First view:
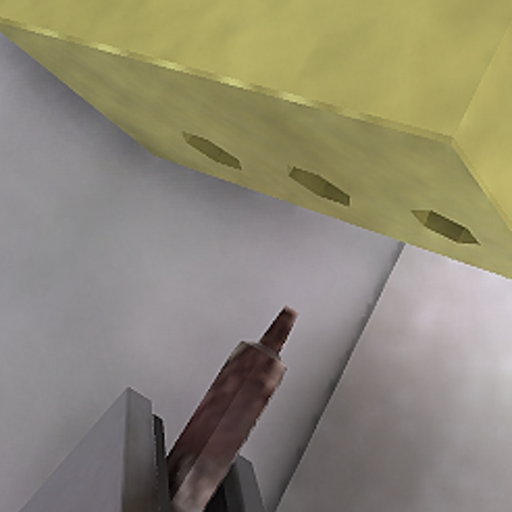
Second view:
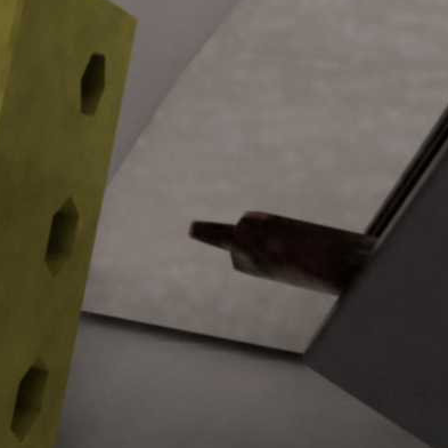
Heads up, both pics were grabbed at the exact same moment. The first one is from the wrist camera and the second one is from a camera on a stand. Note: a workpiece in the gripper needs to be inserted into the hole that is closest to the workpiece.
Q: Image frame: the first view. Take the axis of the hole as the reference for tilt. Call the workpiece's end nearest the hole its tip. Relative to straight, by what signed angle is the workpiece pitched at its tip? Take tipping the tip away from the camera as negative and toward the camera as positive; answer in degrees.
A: -1.9°
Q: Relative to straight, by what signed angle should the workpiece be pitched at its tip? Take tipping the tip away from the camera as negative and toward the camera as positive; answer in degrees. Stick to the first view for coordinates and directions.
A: +1.9°
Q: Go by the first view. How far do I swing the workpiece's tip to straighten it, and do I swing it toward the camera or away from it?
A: 1.9°, toward the camera
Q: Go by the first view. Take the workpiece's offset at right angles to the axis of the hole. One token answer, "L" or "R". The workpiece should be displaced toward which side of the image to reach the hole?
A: L
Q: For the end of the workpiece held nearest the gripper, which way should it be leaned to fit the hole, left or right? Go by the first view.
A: right
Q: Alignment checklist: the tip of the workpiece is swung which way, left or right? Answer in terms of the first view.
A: right
